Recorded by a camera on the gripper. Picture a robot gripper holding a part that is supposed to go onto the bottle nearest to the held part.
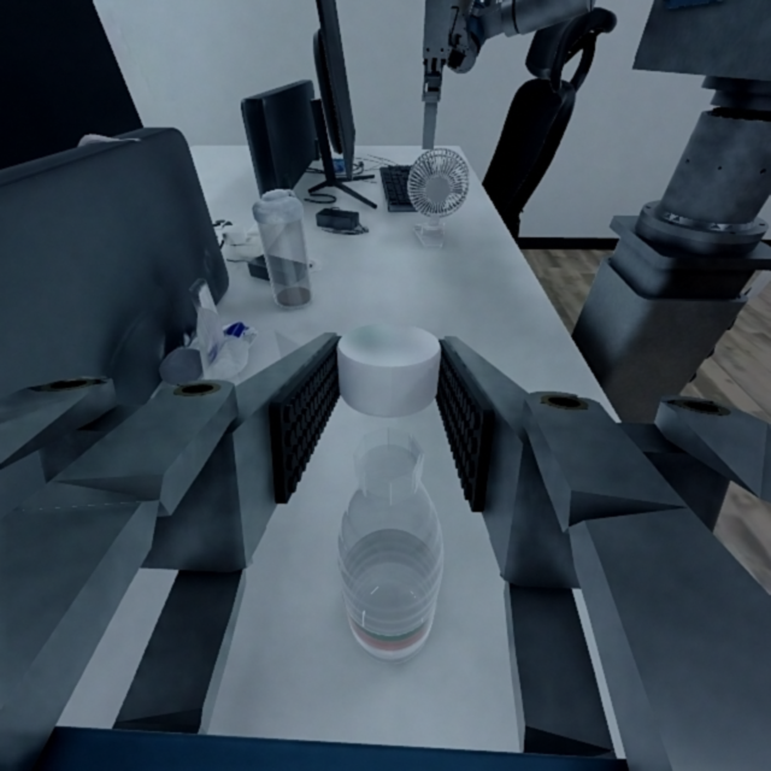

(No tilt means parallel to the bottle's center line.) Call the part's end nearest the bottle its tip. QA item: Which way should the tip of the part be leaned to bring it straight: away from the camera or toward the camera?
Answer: The tip should be leaned 11° away from the camera.
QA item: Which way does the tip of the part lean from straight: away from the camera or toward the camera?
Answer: The tip leans 11° toward the camera.
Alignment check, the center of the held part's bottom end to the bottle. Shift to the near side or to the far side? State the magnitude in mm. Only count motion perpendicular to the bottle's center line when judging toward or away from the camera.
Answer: near side, 3 mm
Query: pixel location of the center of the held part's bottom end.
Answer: (388, 391)
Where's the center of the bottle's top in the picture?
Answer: (388, 453)
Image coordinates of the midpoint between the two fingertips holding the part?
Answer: (389, 365)
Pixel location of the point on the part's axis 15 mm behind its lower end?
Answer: (388, 352)
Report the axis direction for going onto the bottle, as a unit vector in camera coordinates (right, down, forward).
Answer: [0.00, 0.74, 0.67]
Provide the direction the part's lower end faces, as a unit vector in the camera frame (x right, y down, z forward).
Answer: [-0.02, 0.86, 0.52]
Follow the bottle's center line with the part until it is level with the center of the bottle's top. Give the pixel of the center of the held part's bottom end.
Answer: (388, 447)
